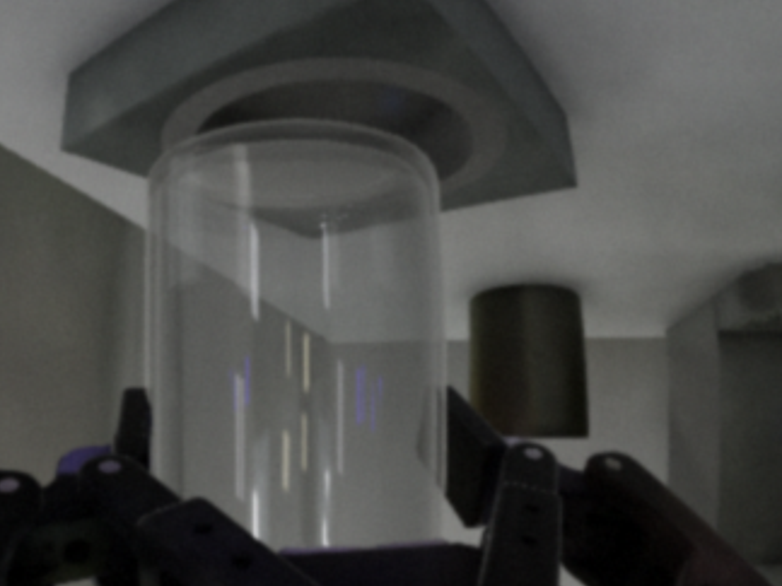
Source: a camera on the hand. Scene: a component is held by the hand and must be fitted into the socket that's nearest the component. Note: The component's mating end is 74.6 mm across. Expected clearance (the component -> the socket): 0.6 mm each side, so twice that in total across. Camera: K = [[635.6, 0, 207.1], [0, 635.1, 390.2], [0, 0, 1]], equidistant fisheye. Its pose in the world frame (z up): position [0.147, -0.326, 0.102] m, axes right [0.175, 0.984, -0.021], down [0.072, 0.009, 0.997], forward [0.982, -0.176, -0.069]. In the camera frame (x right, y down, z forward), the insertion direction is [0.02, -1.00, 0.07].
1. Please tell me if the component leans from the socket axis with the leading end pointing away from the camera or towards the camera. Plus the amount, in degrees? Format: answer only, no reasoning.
towards, 6 degrees

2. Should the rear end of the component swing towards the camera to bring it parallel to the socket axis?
yes

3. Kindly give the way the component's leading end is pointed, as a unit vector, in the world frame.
[-0.10, -0.01, -1.00]

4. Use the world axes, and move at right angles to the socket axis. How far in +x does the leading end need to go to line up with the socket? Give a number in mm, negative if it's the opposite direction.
+6.2

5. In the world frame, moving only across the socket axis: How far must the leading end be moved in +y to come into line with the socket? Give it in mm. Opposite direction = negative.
+11.5

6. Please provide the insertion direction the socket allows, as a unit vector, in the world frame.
[0.00, 0.00, -1.00]

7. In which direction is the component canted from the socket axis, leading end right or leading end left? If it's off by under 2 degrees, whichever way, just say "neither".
neither

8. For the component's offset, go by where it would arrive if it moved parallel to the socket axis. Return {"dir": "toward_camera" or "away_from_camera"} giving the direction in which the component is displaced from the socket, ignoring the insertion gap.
{"dir": "toward_camera"}

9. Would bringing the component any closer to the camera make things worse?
Yes

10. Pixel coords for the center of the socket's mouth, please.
(334, 152)

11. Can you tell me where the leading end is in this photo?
(291, 165)

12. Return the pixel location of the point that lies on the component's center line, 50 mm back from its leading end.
(296, 357)

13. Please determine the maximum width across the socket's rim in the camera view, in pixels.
281 px

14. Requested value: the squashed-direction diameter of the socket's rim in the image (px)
122 px

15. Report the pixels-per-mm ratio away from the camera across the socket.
1.6

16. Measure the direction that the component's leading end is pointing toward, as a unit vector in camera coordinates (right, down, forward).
[-0.01, -1.00, -0.03]

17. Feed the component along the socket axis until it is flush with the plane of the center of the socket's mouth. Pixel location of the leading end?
(290, 143)
